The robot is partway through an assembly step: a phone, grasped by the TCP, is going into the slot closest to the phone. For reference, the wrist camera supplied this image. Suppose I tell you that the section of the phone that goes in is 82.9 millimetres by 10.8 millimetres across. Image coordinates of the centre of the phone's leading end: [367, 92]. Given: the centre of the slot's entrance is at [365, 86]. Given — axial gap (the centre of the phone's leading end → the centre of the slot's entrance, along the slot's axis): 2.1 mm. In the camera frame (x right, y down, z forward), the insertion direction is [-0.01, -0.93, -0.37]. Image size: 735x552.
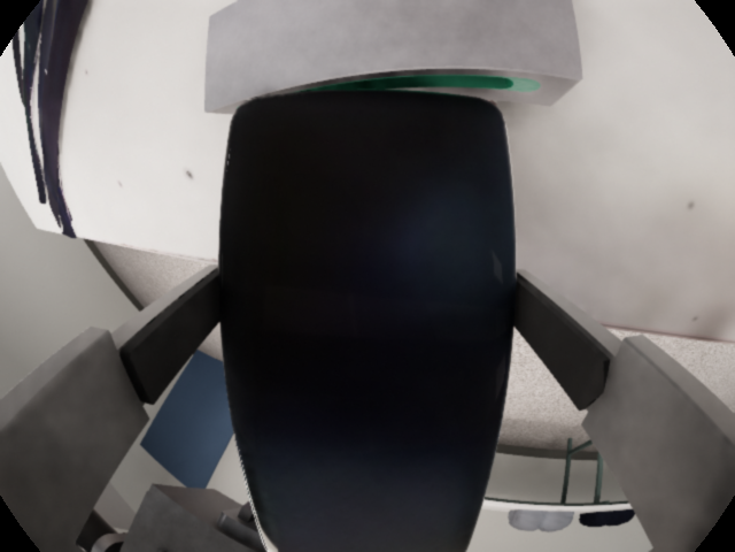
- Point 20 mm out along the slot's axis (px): [366, 150]

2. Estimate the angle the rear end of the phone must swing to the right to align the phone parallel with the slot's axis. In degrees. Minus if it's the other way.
1
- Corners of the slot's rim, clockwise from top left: [246, 104], [515, 78], [511, 89], [268, 107]
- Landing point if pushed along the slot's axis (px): [367, 86]

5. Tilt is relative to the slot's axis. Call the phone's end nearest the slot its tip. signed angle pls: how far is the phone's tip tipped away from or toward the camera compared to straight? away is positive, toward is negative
+20°

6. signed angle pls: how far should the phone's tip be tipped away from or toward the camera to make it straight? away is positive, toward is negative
-20°

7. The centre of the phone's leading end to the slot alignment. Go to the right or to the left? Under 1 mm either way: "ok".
ok

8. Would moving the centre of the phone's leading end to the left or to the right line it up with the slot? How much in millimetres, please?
Left, 0.6 mm
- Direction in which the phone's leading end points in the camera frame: [0.00, -1.00, -0.03]

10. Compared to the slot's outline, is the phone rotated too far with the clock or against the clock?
with

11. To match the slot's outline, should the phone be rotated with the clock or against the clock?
against
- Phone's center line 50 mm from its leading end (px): [367, 261]
